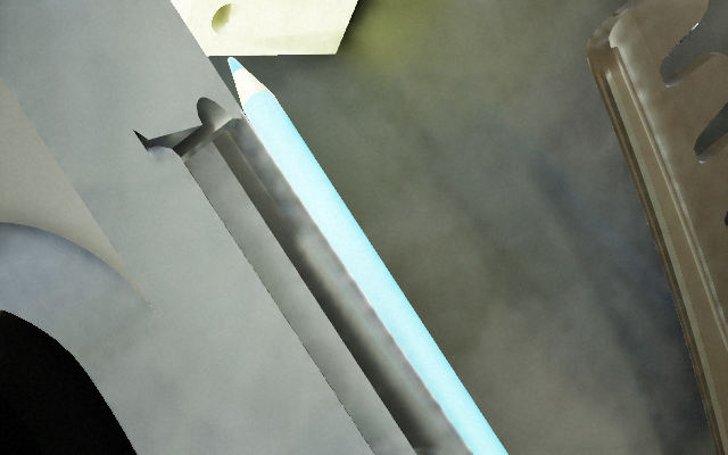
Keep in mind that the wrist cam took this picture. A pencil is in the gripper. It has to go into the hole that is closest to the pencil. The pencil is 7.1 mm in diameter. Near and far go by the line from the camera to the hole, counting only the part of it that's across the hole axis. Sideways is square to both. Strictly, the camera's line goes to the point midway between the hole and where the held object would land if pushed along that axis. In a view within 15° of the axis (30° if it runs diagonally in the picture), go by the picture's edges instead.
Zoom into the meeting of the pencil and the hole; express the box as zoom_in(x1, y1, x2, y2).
zoom_in(150, 0, 360, 210)
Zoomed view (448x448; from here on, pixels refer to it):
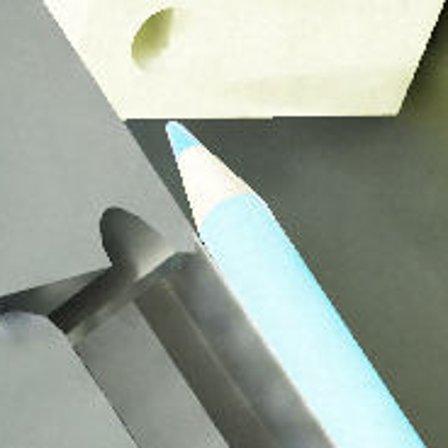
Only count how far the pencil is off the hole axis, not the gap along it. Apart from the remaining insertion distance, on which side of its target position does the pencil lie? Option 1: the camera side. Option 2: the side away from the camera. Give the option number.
2
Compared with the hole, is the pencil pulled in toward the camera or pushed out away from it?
Pushed out
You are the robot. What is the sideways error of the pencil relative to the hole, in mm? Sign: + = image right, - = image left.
-5.4 mm
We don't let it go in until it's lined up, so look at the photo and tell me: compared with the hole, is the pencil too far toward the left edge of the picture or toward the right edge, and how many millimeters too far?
Toward the left edge, 5.4 mm
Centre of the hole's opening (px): (164, 40)
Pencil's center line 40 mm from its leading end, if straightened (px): (402, 367)
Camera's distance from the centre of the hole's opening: 19.3 cm
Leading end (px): (170, 123)
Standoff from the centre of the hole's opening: 5.9 mm
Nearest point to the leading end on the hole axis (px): (195, 72)
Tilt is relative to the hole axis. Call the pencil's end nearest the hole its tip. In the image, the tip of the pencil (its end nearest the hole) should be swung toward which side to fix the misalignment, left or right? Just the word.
left
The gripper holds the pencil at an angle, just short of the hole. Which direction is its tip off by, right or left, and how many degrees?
Right, 8 degrees
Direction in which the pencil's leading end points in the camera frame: [-0.49, -0.74, 0.46]
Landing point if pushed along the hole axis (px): (140, 92)
